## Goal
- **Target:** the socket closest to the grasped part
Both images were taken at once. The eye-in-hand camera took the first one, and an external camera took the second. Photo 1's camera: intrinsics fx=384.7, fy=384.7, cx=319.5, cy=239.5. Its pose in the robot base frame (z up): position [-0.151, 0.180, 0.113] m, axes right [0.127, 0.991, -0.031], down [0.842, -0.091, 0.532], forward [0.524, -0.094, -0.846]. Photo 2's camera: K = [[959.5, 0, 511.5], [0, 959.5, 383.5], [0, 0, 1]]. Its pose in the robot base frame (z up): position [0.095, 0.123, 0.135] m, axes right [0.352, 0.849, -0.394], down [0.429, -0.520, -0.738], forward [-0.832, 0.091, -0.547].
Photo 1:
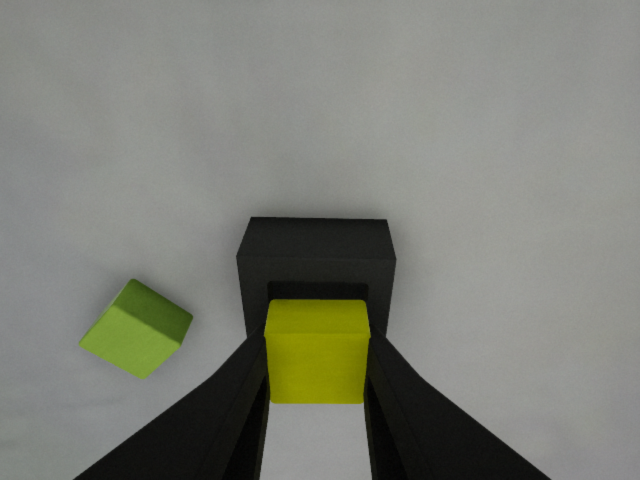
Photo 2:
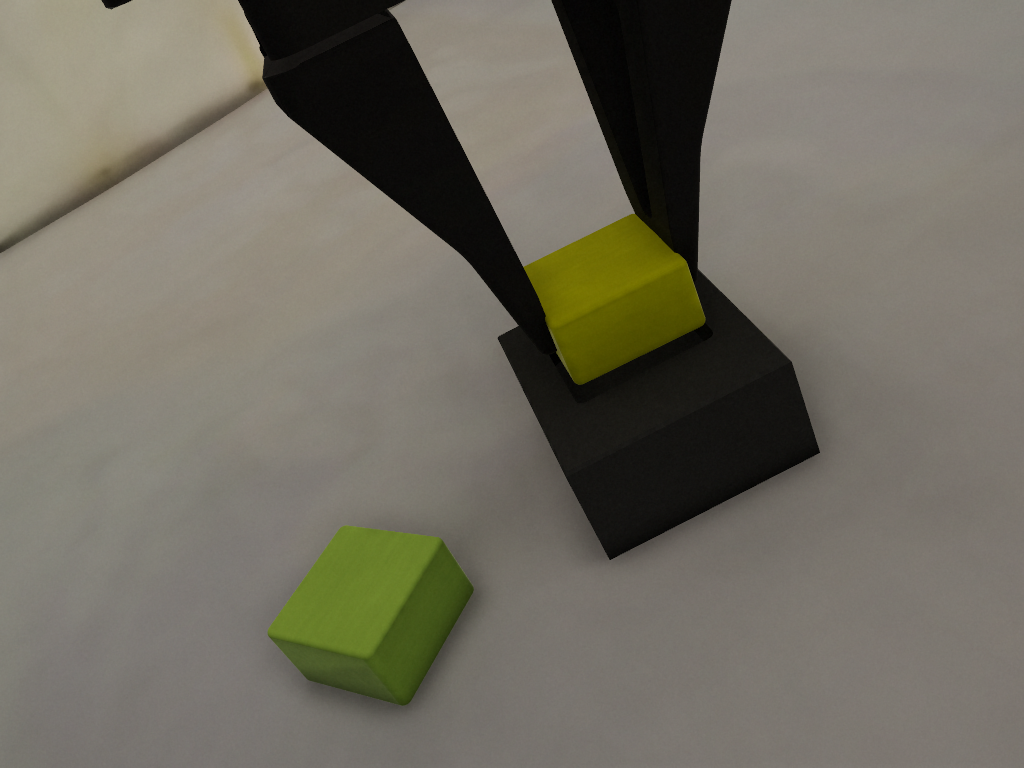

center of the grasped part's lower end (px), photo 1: [317, 333]
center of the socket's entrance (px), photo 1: [317, 319]
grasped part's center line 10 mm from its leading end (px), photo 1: [317, 358]
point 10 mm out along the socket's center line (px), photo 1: [316, 344]
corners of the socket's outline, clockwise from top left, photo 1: [266, 280], [369, 283], [362, 354], [272, 351]
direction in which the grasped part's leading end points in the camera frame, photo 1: [0.00, -0.51, 0.86]
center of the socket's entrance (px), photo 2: [621, 335]
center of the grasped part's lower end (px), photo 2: [619, 325]
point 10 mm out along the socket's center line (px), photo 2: [604, 297]
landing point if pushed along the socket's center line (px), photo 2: [625, 339]
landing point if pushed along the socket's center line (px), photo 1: [318, 325]
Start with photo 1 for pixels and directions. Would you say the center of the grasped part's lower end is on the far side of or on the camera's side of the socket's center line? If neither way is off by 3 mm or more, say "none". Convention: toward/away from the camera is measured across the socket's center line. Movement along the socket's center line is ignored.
none
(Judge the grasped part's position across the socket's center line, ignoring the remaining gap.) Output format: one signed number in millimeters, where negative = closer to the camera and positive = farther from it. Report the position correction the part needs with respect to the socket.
-2.2
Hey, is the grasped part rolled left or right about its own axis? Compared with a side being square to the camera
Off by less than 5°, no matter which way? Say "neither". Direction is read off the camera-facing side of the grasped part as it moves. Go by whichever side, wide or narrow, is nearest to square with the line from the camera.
neither
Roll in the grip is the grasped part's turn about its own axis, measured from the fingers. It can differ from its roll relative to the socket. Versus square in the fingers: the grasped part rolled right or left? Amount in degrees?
0°
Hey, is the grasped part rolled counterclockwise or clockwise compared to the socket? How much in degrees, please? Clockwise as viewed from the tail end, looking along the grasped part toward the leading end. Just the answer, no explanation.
0°
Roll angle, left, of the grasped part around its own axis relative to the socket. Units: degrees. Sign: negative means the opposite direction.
0
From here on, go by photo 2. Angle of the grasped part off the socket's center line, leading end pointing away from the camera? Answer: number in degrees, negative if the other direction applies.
-1
